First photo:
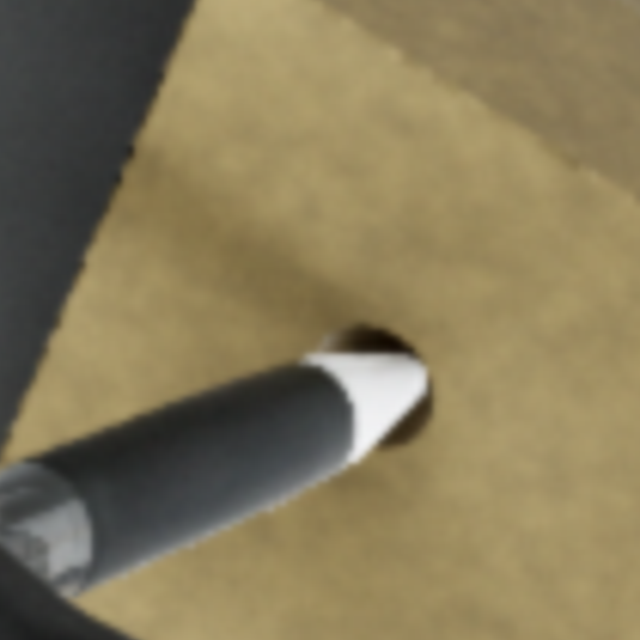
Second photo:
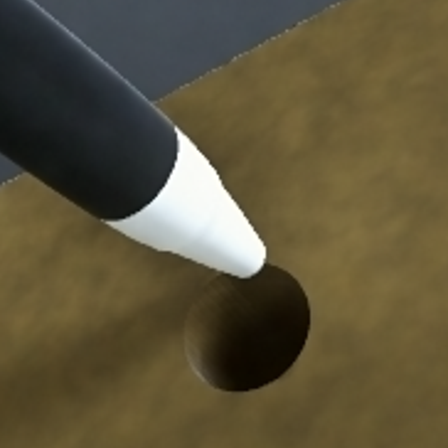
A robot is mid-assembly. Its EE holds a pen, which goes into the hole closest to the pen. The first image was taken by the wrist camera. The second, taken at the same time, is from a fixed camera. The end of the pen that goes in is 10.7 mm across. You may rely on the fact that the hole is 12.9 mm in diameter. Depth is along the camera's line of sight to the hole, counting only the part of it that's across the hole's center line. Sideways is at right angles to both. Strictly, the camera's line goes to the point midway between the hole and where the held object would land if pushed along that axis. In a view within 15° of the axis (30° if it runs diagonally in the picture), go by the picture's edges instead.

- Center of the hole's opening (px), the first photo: [372, 387]
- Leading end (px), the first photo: [409, 376]
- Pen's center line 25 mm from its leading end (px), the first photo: [263, 437]
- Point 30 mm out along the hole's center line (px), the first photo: [226, 531]
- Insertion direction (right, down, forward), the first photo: [0.38, -0.27, 0.89]
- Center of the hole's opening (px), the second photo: [245, 325]
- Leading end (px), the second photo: [250, 260]
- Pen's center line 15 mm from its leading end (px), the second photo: [154, 185]
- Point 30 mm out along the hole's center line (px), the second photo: [96, 165]
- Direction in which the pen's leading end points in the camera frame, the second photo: [0.59, 0.54, 0.60]
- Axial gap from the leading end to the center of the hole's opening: 2.2 mm
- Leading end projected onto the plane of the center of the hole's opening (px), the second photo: [258, 270]
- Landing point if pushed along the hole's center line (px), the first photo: [418, 367]

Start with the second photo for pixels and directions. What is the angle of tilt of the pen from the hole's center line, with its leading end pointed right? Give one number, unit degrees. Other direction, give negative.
8

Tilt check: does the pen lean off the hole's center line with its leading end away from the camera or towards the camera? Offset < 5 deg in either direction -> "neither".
Towards

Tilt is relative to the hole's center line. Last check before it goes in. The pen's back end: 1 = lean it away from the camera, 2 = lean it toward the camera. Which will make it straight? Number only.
2

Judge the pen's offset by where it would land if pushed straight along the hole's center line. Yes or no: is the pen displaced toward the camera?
No

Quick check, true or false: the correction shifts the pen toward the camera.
True

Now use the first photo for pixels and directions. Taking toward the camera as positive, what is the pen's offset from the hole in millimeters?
5.4 mm
